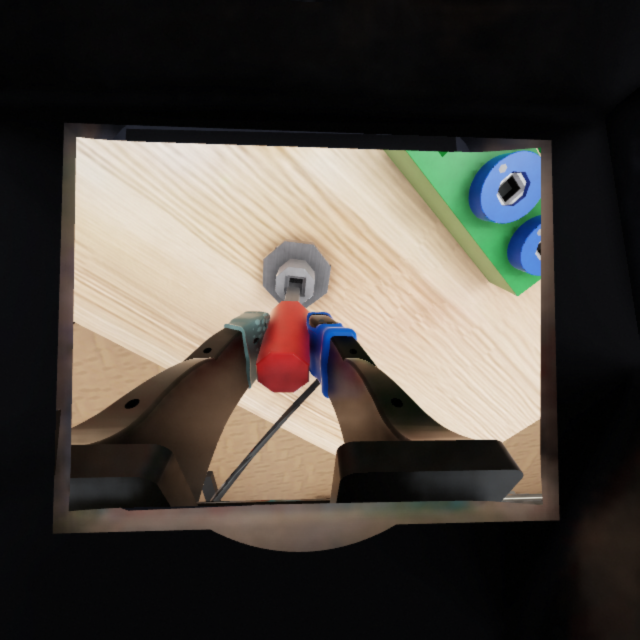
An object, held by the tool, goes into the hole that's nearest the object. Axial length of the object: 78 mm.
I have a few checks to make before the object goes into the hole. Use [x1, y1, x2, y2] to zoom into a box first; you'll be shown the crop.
[260, 240, 360, 340]
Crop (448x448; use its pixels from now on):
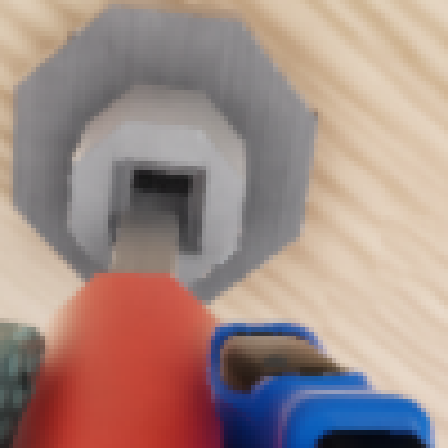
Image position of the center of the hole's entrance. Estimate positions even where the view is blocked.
(156, 207)
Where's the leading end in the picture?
(150, 232)
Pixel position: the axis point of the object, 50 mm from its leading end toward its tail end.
(126, 420)
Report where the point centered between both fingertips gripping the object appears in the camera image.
(133, 373)
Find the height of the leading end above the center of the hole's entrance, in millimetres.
1.2 mm
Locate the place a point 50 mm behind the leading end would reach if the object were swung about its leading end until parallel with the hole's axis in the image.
(122, 409)
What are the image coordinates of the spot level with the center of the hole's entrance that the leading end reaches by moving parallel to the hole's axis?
(151, 229)
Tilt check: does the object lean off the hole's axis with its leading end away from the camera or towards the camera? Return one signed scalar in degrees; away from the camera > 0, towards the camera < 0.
-1
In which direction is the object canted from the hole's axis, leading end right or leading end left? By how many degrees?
left, 1°
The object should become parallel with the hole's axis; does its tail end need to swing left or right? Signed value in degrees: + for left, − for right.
1
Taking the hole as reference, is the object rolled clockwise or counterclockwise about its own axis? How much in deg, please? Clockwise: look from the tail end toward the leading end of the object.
counterclockwise, 5°
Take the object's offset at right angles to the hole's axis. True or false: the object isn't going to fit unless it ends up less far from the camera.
True
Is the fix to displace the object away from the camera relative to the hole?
No
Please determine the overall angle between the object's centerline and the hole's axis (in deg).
2°
